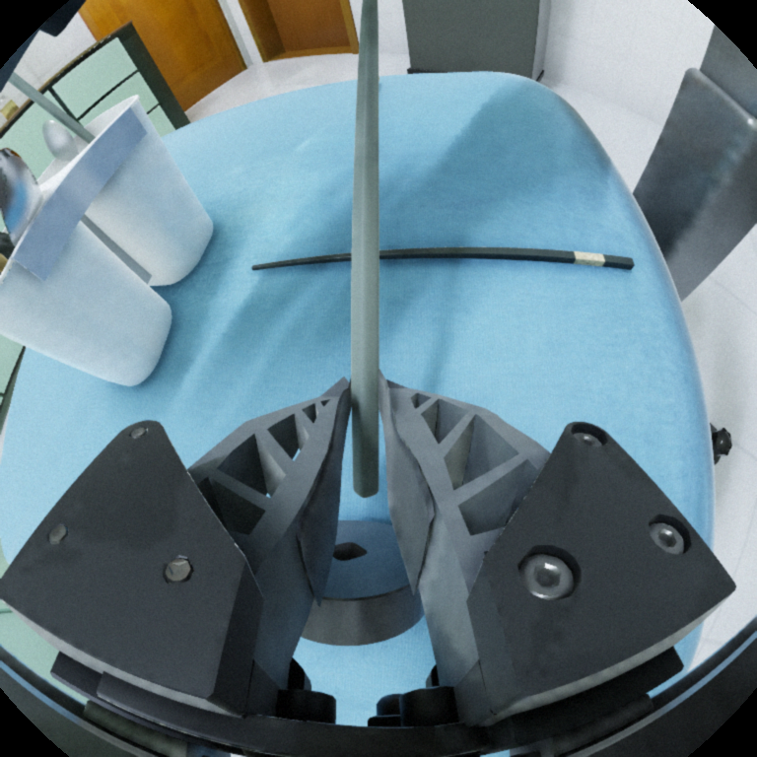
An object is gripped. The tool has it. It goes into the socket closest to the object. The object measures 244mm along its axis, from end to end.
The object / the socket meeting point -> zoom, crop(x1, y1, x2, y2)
crop(240, 370, 470, 600)
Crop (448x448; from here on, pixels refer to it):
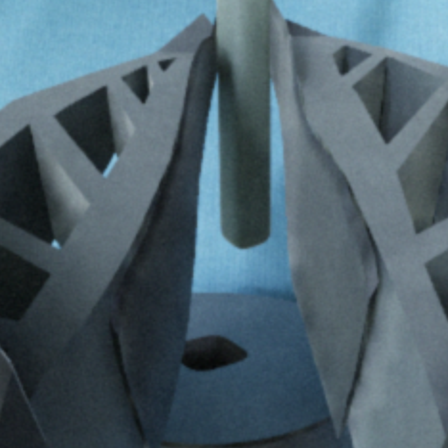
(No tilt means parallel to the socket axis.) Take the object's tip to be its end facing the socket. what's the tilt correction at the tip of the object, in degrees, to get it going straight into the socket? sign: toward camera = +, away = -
+12°
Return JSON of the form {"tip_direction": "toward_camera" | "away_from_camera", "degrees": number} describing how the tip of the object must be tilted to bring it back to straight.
{"tip_direction": "toward_camera", "degrees": 12}
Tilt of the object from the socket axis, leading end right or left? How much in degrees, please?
1 degree right
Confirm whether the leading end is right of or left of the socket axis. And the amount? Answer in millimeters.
6.6 mm right
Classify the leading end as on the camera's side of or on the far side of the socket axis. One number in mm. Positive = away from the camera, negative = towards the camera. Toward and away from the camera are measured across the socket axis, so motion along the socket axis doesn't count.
-3.3
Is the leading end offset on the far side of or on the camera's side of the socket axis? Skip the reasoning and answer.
Camera's side
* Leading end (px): (245, 240)
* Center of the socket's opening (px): (207, 352)
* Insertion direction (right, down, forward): [-0.01, 1.00, -0.03]
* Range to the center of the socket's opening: 11.9 cm
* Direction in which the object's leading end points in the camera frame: [0.00, 0.98, 0.19]
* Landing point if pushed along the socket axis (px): (245, 360)
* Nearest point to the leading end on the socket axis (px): (205, 234)
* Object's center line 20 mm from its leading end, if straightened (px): (246, 118)
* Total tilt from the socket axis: 12 degrees
